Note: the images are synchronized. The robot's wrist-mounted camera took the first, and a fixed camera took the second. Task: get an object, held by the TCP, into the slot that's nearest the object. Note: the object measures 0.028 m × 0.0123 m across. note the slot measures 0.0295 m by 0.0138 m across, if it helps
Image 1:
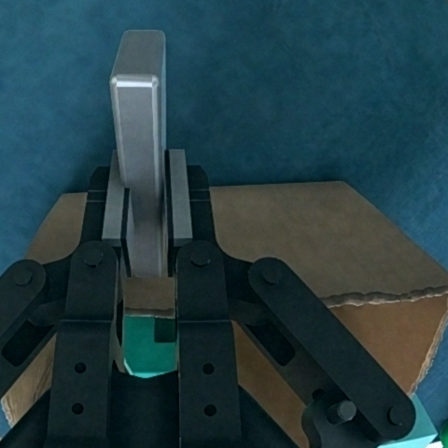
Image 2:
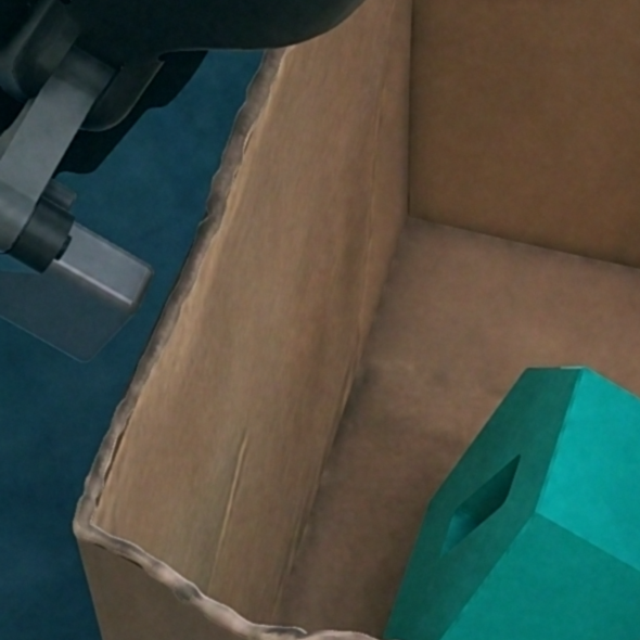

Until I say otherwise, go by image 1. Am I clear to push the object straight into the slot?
No. Roll the object 3.4 degrees counterclockwise, as seen from its tail end. Move the object 5.2 mm right and 2.1 mm farther from the camera. Then slide it straight in.
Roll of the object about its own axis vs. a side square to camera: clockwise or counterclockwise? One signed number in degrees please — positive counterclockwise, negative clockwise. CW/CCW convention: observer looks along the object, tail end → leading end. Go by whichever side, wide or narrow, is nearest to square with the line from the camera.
-6.8
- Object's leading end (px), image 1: (150, 250)
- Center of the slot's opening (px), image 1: (164, 320)
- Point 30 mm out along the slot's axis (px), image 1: (164, 300)
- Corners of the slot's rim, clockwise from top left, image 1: (153, 299), (175, 299), (176, 342), (153, 342)
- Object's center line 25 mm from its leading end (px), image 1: (148, 215)
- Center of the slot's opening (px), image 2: (479, 506)
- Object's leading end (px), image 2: (122, 318)
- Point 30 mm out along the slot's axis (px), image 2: (359, 437)
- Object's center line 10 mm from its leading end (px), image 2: (80, 294)
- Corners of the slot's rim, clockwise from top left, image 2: (454, 509), (522, 451), (505, 502), (437, 560)
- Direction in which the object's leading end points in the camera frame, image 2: [0.83, 0.49, 0.26]
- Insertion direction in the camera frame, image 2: [0.83, 0.48, 0.27]
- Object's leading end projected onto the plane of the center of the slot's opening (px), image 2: (478, 520)
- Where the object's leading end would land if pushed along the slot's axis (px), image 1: (156, 324)
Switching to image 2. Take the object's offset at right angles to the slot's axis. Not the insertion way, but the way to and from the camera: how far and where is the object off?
5.0 mm too close to the camera
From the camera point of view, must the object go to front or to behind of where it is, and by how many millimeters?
To behind, 5.0 mm
